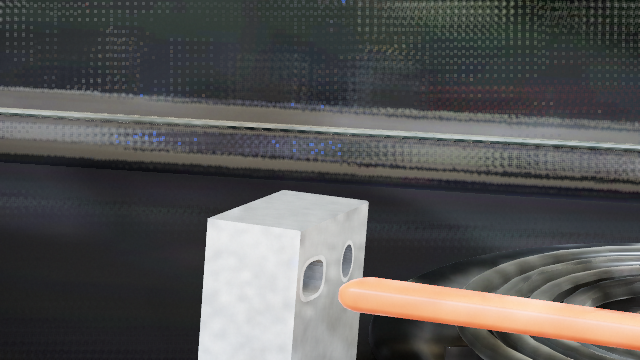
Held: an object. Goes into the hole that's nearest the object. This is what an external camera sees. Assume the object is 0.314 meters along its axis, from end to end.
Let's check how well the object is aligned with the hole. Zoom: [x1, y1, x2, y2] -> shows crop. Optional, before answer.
[250, 80, 530, 360]
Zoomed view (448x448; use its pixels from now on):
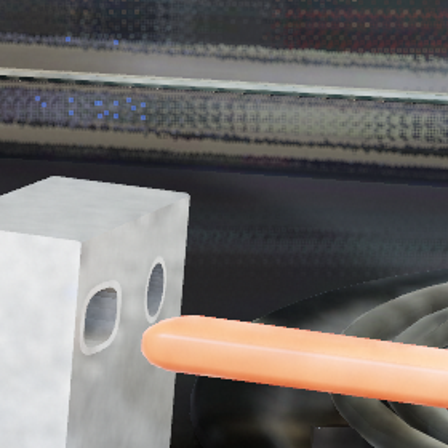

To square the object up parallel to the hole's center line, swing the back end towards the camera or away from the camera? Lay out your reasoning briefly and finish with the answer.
If it were straight, the object would be seen about 73° from end-on
It's seen about 65° from end-on
Its back end leans 73 - 65 = 8° towards the camera, so its leading end points away from the camera
Final answer: Away

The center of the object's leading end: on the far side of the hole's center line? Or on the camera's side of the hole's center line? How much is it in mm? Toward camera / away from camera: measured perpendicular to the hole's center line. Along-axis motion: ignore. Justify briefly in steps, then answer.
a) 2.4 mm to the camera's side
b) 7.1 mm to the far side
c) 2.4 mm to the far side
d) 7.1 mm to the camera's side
Leading end at (151, 339), hole at (100, 317)
Gap along the axis ≈ 11.8 mm
Pushed straight in, it lands at (86, 329)
Its miss has a component of 12.5 px towards the camera
Scale that way ≈ 1.76 px/mm
Offset = 12.5 / 1.76 = 7.1 mm
Final answer: d

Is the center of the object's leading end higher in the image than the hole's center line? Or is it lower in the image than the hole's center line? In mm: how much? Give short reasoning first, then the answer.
Leading end at (151, 339), hole at (100, 317)
Gap along the axis ≈ 11.8 mm
Pushed straight in, it lands at (86, 329)
Its miss has a component of 14.4 px down in the image
Scale that way ≈ 5.8 px/mm
Offset = 14.4 / 5.8 = 2.5 mm
Final answer: Lower, 2.5 mm
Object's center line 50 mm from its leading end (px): (425, 376)
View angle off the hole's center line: 72°
